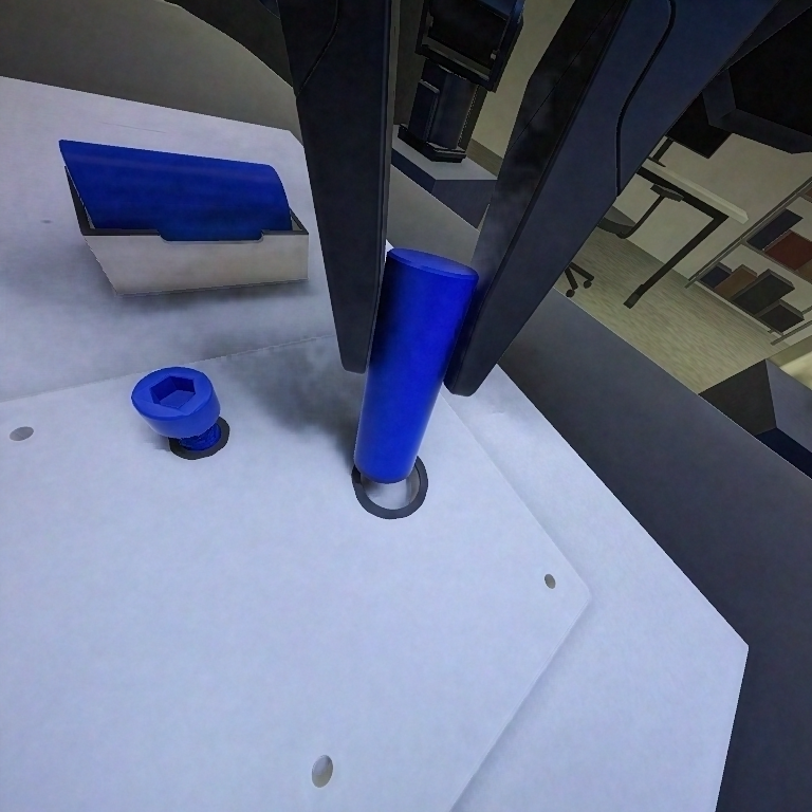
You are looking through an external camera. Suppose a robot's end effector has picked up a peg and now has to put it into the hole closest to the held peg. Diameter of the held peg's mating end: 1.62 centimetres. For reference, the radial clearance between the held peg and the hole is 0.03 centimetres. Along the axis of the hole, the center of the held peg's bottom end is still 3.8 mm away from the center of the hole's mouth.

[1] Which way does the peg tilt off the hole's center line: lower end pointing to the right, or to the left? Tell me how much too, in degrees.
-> right, 3.5°
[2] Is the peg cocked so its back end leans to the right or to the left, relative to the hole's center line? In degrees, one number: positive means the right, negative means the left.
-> -3.5
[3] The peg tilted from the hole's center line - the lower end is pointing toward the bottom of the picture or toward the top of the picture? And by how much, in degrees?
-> down, 18.4°
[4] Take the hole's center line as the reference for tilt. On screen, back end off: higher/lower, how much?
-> Higher, 18.4°
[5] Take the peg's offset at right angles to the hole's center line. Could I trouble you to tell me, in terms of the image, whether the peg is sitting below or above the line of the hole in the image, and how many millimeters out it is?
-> Above, 3.0 mm
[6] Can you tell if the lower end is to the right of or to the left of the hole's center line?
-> left
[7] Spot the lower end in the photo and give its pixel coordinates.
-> [383, 460]
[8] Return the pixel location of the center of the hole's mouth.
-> [391, 477]
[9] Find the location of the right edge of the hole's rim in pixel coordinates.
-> [420, 480]
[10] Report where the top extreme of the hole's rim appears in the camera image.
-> [392, 449]
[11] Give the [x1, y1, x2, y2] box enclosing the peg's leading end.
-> [353, 439, 412, 485]
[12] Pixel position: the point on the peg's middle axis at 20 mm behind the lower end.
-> [398, 401]
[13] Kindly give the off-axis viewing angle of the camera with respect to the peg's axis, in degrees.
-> 43.1°
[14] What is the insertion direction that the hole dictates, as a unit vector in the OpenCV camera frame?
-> [-0.30, 0.55, 0.78]
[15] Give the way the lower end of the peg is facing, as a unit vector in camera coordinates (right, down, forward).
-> [-0.22, 0.79, 0.58]
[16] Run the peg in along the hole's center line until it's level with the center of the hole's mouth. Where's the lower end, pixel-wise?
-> [380, 465]
